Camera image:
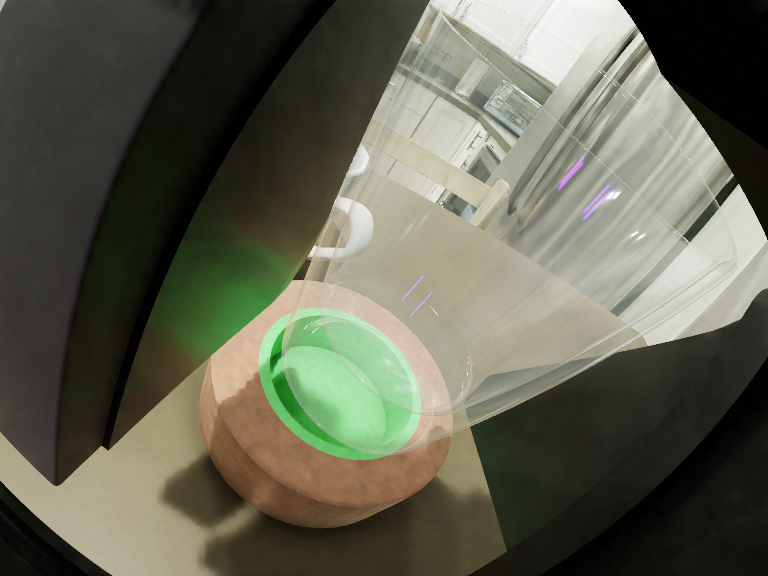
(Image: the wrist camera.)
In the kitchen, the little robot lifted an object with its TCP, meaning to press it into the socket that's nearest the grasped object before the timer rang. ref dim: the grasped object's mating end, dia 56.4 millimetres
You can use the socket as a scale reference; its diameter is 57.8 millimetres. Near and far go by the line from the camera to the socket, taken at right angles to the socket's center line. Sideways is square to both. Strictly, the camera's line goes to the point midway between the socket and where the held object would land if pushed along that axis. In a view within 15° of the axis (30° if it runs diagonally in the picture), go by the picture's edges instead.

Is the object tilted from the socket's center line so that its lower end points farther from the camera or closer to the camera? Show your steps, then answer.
If it were straight, the object would be seen about 44° from end-on
It's seen about 48° from end-on
Its top leans 48 - 44 = 4° farther from the camera, so its lower end points closer to the camera
=> Closer

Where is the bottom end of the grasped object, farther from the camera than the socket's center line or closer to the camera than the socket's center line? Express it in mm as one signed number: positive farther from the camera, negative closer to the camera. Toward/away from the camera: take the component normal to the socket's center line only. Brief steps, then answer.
Lower end at (363, 374), socket at (345, 376)
Gap along the axis ≈ 27.3 mm
Pushed straight in, it lands at (326, 417)
Its miss has a component of 44.1 px closer to the camera
Scale that way ≈ 2.21 px/mm
Offset = 44.1 / 2.21 = 20.0 mm
=> -20.0
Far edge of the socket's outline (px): (378, 337)
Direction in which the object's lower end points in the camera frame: [-0.55, 0.67, 0.51]
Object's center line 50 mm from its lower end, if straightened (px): (474, 241)
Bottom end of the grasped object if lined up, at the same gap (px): (381, 331)
